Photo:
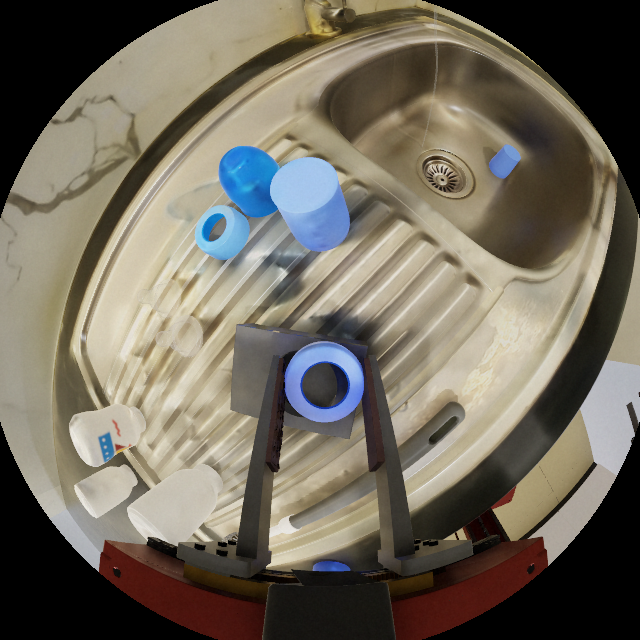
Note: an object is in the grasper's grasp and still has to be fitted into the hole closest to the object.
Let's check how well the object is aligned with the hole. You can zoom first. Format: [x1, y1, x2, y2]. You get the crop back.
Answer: [190, 250, 430, 490]
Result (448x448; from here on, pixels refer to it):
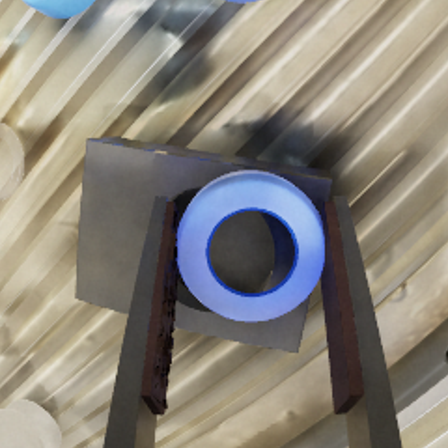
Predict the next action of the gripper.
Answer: Tilt the object's tail end 10.3° left and 5.3° down in the image, pivoting on its leading end. Move the object 15.3 mm left and 6.9 mm down in the image. Then slide it straight in.
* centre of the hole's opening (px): (208, 252)
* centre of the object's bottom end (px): (250, 240)
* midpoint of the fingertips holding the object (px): (250, 222)
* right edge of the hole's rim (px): (275, 255)
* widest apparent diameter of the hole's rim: 132 px
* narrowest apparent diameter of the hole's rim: 121 px
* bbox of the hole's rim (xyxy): [146, 187, 274, 312]
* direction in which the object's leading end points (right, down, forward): [-0.01, 0.09, 1.00]
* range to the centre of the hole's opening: 14.8 cm
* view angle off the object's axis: 9.7°
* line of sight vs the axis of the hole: 21.7°
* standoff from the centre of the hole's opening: 7.3 mm
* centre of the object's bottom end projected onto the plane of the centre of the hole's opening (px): (253, 234)
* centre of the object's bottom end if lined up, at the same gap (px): (203, 258)
